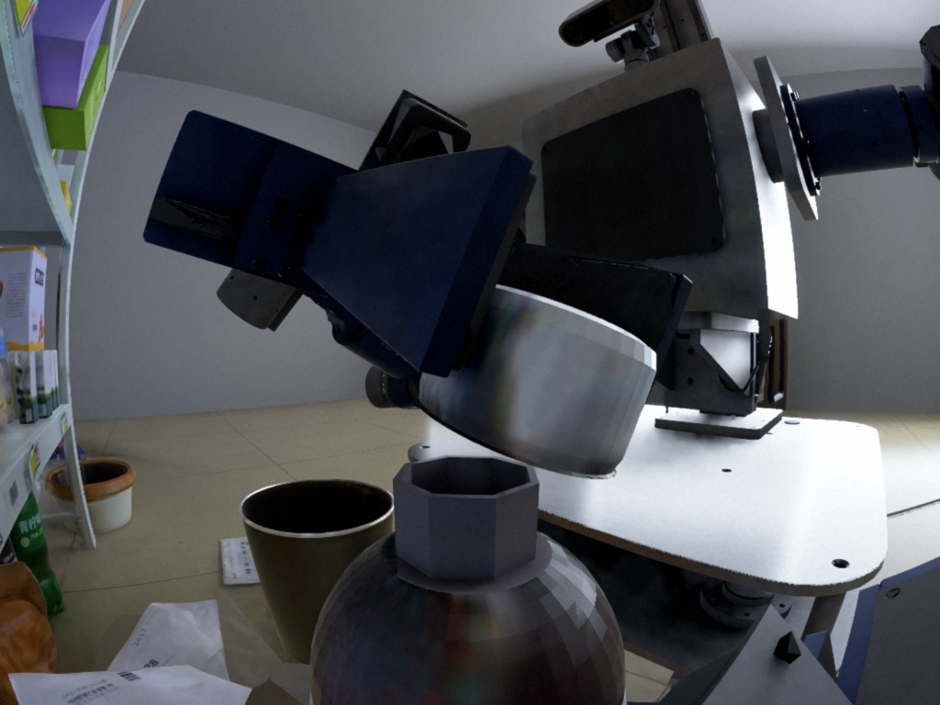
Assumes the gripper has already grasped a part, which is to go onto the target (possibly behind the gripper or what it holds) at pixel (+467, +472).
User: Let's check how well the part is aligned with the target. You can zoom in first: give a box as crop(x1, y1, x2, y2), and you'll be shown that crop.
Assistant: crop(250, 200, 740, 690)
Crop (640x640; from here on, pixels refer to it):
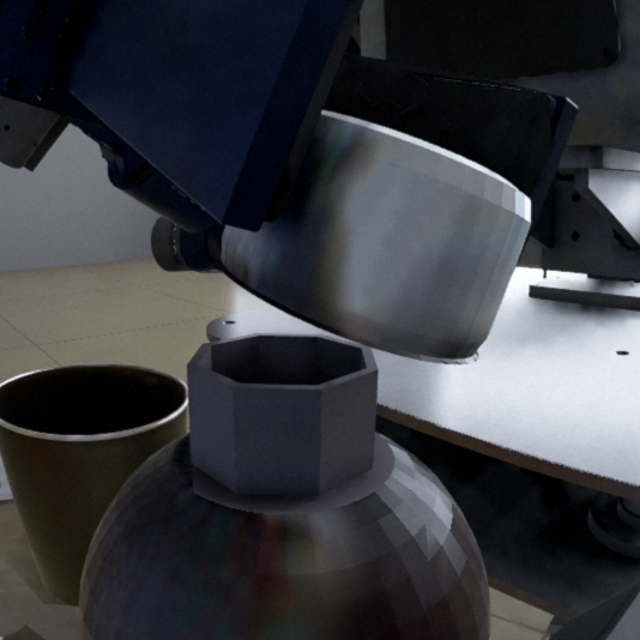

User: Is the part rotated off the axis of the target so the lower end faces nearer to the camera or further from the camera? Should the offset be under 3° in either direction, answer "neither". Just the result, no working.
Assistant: neither

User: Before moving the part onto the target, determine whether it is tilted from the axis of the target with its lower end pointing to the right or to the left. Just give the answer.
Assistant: left

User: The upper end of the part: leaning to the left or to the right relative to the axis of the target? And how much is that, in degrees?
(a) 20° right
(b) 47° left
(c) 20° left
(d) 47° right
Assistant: a

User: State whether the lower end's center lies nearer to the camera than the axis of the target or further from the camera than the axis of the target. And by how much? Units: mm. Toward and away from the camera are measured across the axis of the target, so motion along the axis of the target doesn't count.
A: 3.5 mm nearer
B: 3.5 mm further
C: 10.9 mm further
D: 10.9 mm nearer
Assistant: D

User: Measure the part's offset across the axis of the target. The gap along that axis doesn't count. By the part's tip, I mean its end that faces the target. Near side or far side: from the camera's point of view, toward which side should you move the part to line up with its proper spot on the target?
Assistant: Far side

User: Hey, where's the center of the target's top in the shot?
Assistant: [284, 356]

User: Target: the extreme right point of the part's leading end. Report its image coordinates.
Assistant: [473, 345]

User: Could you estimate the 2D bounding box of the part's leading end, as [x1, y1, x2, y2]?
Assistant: [215, 251, 477, 364]

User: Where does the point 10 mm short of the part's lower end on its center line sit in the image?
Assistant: [380, 220]

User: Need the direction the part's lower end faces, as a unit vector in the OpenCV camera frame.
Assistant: [-0.34, 0.94, 0.05]

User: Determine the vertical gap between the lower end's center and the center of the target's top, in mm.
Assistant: 9.8

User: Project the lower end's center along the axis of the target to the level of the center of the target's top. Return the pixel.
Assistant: [347, 383]

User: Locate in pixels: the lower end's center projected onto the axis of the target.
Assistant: [283, 286]
